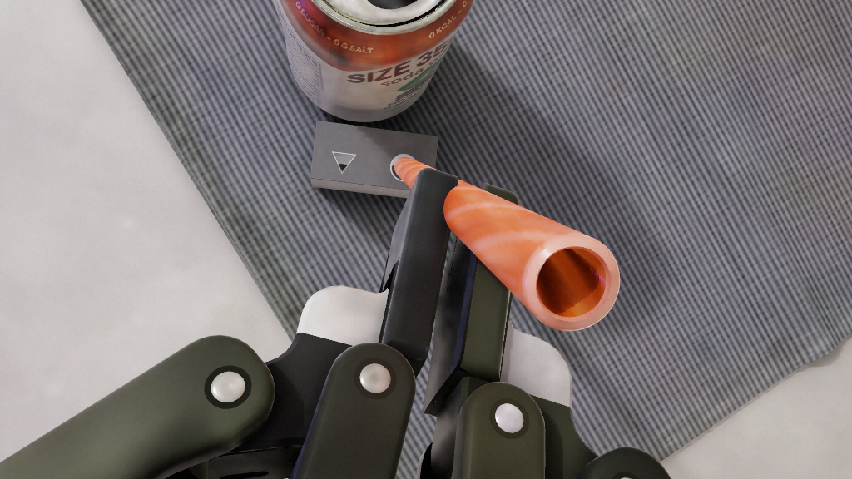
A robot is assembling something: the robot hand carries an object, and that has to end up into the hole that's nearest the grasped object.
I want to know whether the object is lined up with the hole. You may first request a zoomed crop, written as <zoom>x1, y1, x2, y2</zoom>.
<zoom>350, 110, 450, 210</zoom>
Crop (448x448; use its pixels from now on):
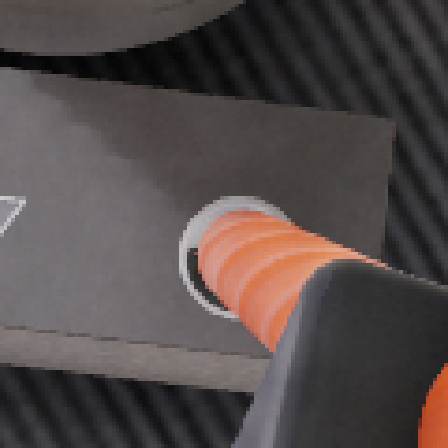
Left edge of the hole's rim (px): x=185, y=257

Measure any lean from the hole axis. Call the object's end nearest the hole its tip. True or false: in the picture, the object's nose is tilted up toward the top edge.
True
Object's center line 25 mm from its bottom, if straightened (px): x=277, y=222
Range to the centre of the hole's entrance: 28.9 cm
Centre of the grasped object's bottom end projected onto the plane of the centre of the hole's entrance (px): x=242, y=259

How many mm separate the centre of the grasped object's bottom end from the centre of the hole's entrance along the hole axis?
Unclear when looking along the axis: probably 0 to 16 mm. A side view would settle it.
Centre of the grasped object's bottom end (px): x=245, y=256
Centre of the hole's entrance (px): x=241, y=257
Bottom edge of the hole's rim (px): x=241, y=313
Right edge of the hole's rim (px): x=297, y=258
